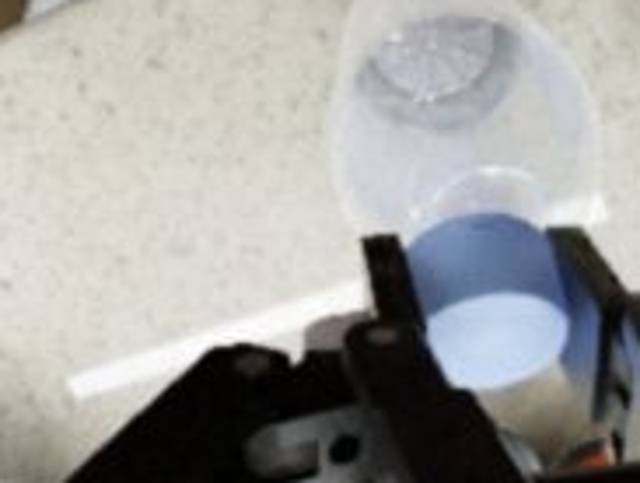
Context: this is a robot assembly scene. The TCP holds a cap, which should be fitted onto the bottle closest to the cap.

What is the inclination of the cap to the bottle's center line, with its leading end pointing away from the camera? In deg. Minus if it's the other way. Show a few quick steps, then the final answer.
Leading end at (474, 267)
10 mm back along its center line: (482, 308)
If it were straight, that would be at (479, 290)
The difference has a component of 20.1 px away from the camera
At about 4.86 px/mm, that's 20.1 / 4.86 = 4.1 mm
Its rear end leans asin(4.1 / 10) = 24° that way, so its leading end points towards the camera
Answer: -24
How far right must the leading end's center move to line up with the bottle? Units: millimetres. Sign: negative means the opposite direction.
4.6
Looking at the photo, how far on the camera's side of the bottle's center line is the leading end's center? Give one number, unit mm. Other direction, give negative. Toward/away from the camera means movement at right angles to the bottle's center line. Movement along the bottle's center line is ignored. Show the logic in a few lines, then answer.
Leading end at (474, 267), bottle at (496, 259)
Gap along the axis ≈ 14.9 mm
Pushed straight on, it lands at (467, 236)
Its miss has a component of 29.9 px towards the camera
Scale that way ≈ 4.4 px/mm
Offset = 29.9 / 4.4 = 6.8 mm
Answer: 6.8
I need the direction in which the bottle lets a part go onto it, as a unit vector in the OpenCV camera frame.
[0.06, -0.34, 0.94]
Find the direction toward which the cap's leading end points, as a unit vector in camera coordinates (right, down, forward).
[-0.04, -0.69, 0.72]
